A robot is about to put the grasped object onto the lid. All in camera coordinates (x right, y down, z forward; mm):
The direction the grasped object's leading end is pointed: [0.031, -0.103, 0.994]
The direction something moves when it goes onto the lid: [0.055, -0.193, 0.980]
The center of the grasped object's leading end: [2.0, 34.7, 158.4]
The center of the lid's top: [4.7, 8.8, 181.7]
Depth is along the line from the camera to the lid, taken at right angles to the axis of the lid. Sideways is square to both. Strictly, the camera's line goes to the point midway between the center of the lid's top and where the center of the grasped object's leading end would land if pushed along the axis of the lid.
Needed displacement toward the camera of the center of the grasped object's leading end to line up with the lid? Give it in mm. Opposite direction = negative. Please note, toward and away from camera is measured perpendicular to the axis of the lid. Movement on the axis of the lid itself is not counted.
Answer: 21.0
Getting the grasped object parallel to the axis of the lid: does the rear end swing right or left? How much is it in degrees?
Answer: Left, 1°
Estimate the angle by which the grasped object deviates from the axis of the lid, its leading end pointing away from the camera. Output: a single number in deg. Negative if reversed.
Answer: 5
